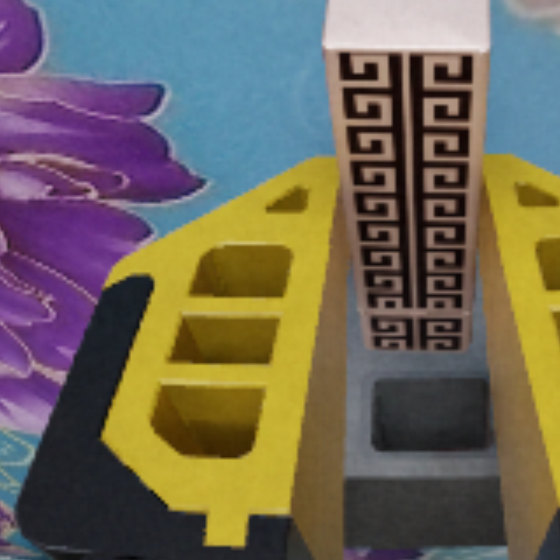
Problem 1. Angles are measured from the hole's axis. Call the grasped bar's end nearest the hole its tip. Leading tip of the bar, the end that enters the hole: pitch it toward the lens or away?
Toward the lens
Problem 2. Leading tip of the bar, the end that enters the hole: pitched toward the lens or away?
Away
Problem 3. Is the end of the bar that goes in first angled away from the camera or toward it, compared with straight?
away
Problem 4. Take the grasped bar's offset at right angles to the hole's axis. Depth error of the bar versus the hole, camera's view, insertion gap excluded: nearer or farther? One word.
farther
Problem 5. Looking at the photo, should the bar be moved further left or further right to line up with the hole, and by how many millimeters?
Further right, 2 mm
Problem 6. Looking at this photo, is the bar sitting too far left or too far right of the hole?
It's sitting too far left.
